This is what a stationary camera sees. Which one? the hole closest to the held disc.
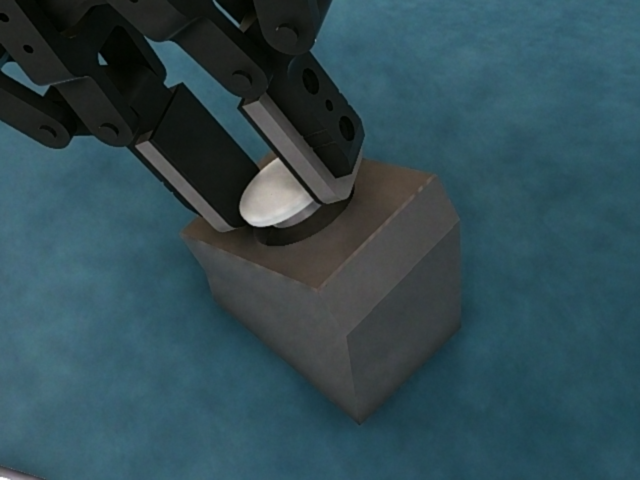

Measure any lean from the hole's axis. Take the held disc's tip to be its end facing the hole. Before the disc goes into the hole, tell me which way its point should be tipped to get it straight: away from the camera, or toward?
Away

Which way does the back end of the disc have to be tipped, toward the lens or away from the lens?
Toward the lens

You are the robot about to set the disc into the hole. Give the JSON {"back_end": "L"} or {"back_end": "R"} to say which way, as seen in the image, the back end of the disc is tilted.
{"back_end": "L"}

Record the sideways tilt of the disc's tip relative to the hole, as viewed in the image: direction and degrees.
Right, 5°

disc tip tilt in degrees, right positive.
5
